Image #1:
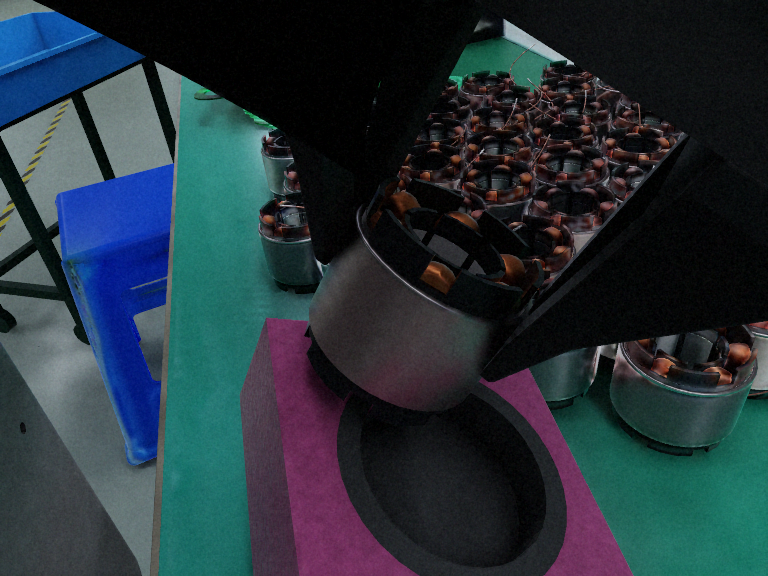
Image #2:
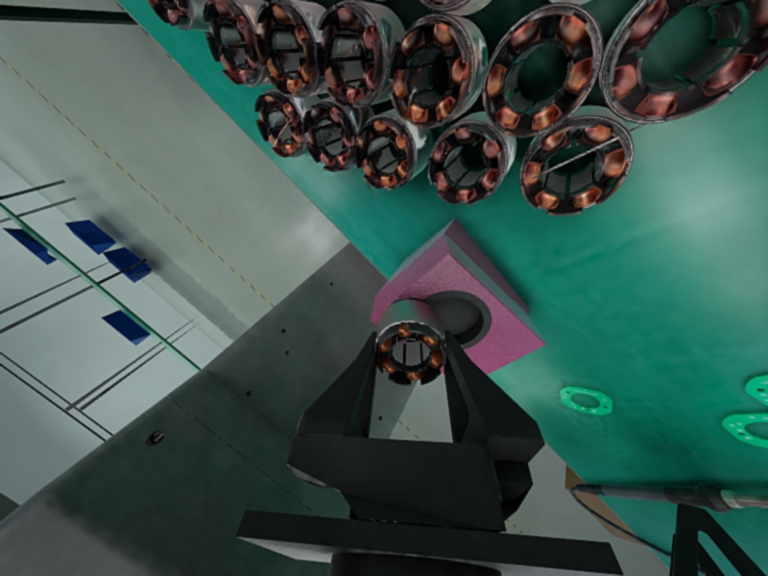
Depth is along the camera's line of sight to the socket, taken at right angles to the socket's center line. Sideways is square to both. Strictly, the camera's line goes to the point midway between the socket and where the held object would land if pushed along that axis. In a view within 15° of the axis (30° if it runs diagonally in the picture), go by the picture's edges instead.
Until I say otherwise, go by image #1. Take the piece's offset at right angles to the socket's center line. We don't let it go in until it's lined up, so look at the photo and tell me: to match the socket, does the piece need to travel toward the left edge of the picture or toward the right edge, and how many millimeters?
Toward the right edge, 29 mm
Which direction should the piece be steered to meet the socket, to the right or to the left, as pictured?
It should be steered to the right.
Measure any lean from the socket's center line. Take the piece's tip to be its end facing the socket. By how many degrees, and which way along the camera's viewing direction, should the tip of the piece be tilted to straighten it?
9° away from the camera
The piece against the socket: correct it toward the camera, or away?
toward the camera
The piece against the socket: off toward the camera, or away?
away
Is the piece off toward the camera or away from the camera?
away from the camera
